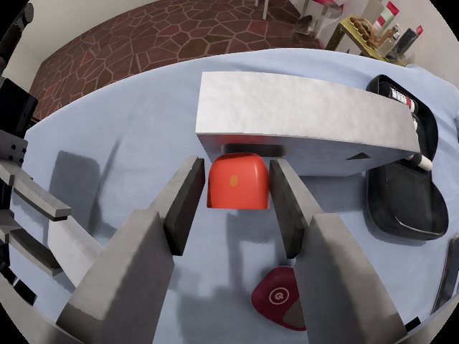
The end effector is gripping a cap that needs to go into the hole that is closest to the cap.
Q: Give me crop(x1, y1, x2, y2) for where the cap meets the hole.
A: crop(130, 50, 310, 230)
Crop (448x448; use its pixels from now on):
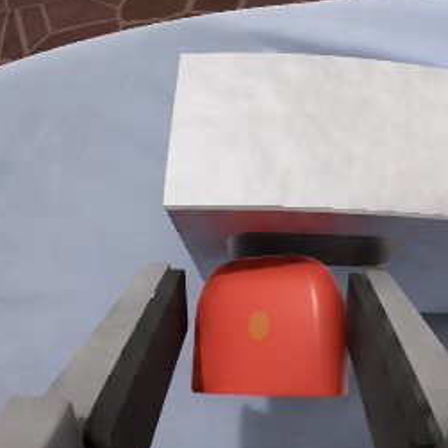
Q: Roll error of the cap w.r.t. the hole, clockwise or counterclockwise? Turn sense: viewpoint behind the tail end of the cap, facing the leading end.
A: counterclockwise
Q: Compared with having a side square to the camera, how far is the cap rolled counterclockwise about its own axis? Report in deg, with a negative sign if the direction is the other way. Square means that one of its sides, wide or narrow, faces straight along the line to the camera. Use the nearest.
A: 17
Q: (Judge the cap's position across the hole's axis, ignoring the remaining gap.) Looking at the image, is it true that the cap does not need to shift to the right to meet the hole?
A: No
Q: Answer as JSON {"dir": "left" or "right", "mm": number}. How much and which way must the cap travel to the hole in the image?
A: {"dir": "right", "mm": 7.9}
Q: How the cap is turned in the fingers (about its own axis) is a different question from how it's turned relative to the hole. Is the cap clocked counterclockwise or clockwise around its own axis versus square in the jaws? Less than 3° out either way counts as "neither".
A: counterclockwise
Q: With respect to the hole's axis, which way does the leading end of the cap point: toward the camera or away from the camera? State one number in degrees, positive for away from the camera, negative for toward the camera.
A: 0
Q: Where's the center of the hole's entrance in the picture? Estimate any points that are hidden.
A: [313, 251]
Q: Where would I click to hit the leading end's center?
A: [272, 261]
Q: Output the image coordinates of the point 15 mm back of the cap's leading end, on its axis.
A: [271, 338]
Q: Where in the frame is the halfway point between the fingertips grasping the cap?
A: [265, 299]
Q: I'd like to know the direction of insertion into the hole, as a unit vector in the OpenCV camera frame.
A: [0.03, -0.98, 0.17]
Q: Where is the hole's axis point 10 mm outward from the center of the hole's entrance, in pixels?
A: [313, 301]
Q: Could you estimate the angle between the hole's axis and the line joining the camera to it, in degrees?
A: 73
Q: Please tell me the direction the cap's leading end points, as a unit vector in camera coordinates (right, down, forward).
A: [0.02, -0.98, 0.17]
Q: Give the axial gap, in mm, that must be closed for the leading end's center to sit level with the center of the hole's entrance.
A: 2.3 mm
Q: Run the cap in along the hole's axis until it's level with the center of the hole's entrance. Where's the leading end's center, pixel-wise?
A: [272, 249]
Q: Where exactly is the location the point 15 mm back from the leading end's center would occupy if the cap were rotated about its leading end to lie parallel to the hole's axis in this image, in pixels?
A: [270, 338]
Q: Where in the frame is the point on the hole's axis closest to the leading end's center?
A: [313, 262]
